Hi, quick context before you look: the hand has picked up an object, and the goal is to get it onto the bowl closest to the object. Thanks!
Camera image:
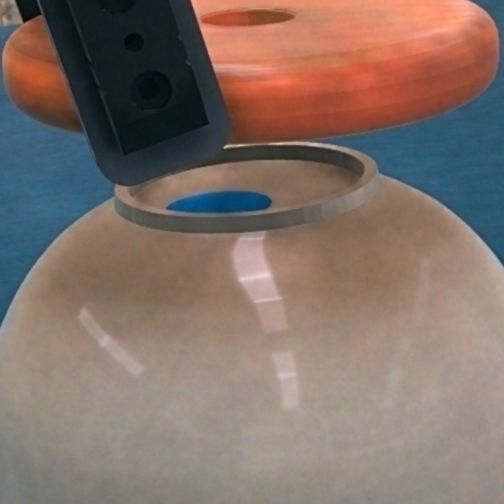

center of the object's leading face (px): [251, 92]
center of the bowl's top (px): [245, 177]
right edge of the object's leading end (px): [488, 81]
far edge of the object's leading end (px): [246, 47]
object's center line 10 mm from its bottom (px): [249, 37]
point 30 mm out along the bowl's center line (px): [232, 22]
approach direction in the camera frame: [0.09, 0.95, 0.30]
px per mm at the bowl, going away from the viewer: 1.4
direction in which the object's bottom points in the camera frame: [0.05, 0.96, 0.28]
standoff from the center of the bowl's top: 20.1 mm
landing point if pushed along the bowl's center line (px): [260, 198]
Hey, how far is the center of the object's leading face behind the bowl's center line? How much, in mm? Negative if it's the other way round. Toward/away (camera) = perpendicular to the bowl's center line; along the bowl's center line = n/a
-15.3
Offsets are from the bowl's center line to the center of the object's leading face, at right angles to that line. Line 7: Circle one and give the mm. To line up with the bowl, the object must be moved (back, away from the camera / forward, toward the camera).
Back, away from the camera, 15.3 mm
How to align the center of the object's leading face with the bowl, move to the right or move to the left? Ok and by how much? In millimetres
2.4 mm left
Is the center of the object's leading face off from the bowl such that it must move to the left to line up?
yes
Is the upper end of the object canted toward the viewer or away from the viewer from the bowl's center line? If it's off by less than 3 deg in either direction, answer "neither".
neither
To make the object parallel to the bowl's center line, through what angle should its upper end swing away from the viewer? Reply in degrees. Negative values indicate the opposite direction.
-1.4
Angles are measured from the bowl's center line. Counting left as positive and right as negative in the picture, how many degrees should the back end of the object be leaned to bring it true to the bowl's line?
2.3°
